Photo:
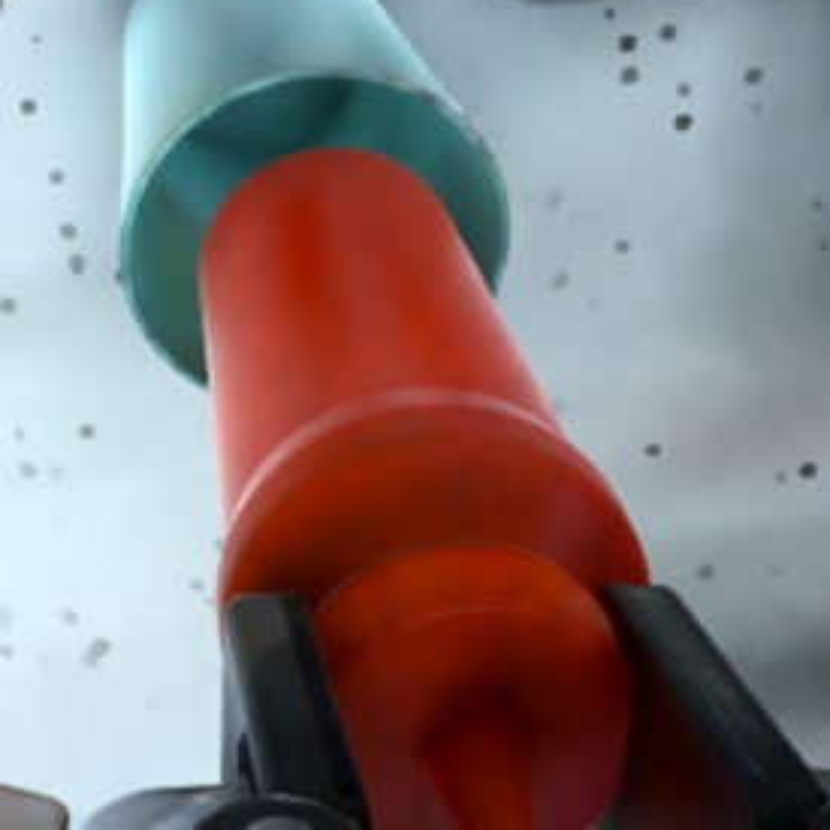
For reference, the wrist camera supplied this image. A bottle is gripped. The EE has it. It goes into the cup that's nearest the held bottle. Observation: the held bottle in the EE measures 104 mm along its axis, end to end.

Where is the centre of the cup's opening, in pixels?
[315, 249]
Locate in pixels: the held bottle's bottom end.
[326, 261]
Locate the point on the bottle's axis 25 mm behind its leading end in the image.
[355, 359]
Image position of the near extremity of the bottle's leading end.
[289, 149]
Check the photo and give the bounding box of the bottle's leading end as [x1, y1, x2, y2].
[197, 142, 454, 375]
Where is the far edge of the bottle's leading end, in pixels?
[361, 369]
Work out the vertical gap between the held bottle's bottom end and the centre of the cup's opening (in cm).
0.36
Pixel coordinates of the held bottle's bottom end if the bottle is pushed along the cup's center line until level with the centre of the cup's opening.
[321, 247]
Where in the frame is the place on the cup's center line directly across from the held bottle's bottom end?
[320, 263]
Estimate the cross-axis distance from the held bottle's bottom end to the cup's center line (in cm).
0.07
